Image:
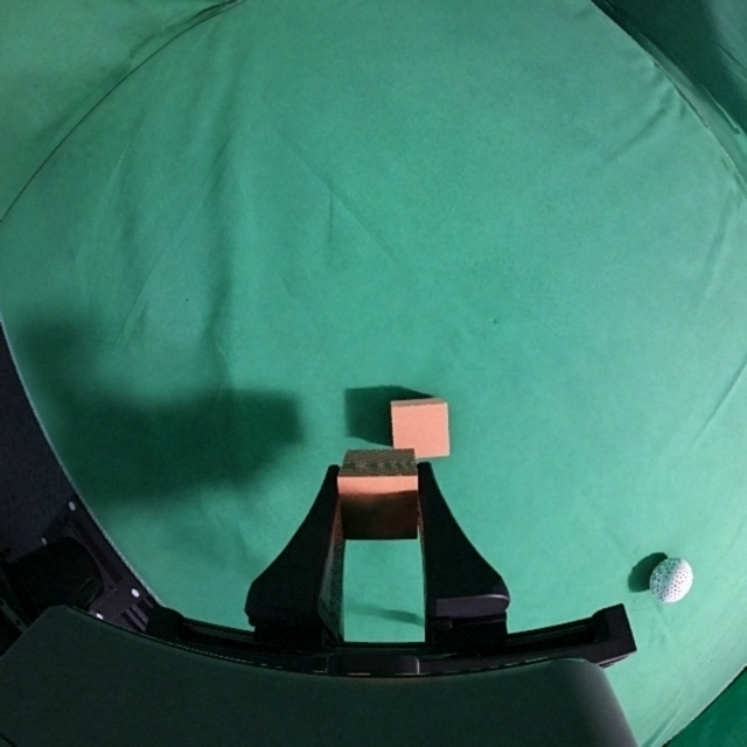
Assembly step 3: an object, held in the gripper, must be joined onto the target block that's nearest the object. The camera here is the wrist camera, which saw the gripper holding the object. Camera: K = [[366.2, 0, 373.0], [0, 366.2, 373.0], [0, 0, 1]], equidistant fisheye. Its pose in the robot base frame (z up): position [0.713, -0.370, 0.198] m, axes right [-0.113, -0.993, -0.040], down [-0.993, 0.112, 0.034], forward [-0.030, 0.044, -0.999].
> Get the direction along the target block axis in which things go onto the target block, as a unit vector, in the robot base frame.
[0.00, 0.00, -1.00]

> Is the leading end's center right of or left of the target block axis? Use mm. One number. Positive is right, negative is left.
-21

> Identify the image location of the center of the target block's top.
(420, 431)

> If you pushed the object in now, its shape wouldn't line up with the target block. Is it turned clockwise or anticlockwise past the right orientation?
It's turned clockwise past it.

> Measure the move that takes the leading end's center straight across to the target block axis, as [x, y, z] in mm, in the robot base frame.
[13.2, -22.4, 0.0]

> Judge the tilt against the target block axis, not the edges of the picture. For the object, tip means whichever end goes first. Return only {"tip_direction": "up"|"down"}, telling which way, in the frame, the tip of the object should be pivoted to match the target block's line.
{"tip_direction": "down"}

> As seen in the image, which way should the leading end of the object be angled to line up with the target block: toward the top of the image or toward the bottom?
bottom

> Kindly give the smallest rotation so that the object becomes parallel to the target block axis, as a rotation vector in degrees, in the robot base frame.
[2, 7, 0]

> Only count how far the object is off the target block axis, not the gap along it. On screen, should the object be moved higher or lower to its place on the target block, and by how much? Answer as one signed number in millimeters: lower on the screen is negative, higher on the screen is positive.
+16 mm

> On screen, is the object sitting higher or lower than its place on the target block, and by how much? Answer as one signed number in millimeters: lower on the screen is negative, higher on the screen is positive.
-16 mm

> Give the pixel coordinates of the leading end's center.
(381, 478)

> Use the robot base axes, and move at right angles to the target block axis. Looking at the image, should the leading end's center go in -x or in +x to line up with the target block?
+x

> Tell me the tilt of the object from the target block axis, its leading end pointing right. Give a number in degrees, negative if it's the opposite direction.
+1.1

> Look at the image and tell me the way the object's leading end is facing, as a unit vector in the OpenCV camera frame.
[0.06, -0.16, 0.99]

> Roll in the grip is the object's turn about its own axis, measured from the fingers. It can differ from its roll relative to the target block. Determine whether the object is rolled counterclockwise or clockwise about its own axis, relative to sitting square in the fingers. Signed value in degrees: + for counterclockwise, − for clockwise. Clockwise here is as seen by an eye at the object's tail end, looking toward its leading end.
-1.1

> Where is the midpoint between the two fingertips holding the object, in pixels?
(380, 478)

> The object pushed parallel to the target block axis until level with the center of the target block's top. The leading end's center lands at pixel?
(382, 459)
